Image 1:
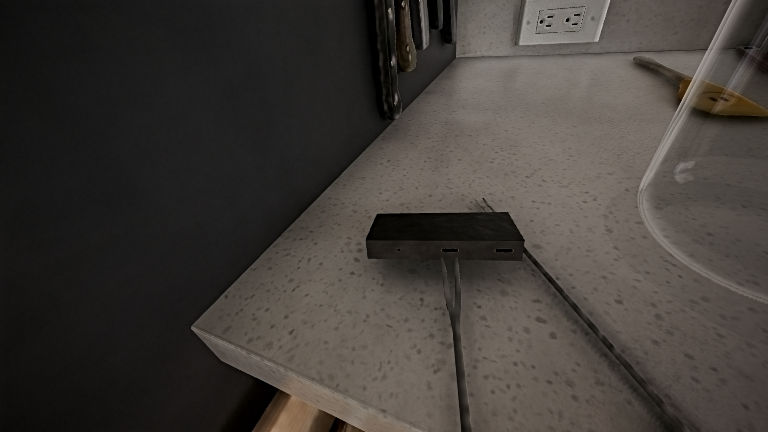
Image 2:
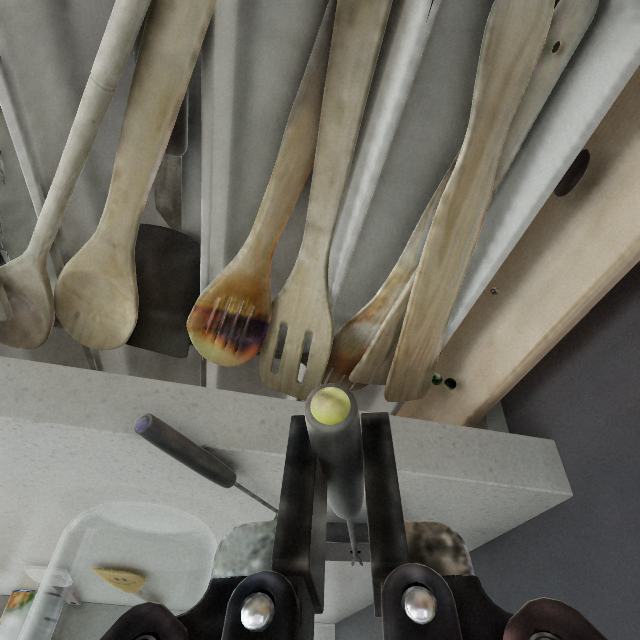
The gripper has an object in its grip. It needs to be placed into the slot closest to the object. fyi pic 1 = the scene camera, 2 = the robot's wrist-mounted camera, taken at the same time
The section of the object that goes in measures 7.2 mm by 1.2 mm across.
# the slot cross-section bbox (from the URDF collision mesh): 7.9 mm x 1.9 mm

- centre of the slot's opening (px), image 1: [449, 250]
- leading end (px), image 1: [449, 258]
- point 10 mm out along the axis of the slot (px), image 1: [451, 261]
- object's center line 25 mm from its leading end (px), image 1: [453, 305]
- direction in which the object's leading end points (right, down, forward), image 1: [0.12, -0.55, 0.83]
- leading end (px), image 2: [357, 565]
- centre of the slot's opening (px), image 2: [355, 552]
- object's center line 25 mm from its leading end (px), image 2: [356, 559]
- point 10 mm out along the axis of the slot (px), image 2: [355, 552]
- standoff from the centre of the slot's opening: 18 mm
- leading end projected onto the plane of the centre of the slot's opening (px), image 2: [357, 563]
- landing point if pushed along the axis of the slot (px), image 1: [447, 238]
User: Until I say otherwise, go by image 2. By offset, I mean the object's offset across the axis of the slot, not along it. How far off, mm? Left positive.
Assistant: -1 mm
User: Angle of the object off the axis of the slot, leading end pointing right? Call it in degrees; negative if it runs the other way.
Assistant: 1
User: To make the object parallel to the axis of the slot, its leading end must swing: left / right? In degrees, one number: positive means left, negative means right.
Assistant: 1
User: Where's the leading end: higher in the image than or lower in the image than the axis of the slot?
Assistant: lower
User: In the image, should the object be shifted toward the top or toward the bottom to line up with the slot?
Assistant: Toward the top
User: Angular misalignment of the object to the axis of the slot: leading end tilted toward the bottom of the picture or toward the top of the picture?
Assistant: down
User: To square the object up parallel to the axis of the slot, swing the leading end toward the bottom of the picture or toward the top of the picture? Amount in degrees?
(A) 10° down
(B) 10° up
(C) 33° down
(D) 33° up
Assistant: B
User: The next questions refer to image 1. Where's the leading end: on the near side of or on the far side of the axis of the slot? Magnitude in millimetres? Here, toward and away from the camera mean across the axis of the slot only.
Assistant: 7 mm to the near side
